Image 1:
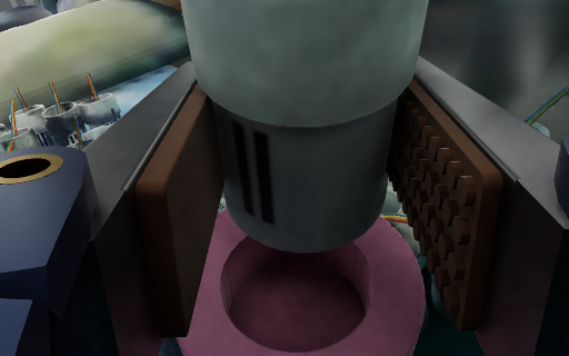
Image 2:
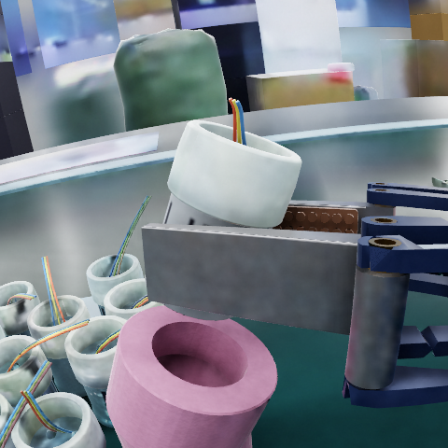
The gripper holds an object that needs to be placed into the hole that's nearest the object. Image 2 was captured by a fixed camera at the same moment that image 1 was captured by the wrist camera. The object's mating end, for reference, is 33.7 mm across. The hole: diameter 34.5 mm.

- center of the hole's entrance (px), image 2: (200, 351)
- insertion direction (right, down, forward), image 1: [0.03, 0.70, 0.71]
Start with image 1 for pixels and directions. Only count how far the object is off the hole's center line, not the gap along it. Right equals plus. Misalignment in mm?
2.0 mm
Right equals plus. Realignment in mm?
-2.0 mm
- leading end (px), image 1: (304, 188)
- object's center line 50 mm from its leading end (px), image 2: (243, 145)
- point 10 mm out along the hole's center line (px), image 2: (208, 329)
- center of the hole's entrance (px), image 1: (296, 279)
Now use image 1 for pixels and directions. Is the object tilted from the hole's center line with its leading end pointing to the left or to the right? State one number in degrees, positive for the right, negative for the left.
0
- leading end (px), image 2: (194, 290)
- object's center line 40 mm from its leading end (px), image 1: (303, 15)
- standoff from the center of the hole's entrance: 0.0197 m
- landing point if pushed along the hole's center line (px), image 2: (179, 336)
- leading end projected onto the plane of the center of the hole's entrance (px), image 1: (304, 244)
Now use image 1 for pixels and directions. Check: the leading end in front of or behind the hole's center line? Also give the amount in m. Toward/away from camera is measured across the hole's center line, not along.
behind, 0.0098 m
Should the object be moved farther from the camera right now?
No
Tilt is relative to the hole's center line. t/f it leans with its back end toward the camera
true
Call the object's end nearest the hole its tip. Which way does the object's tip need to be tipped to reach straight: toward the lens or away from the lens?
Toward the lens, by 2°.
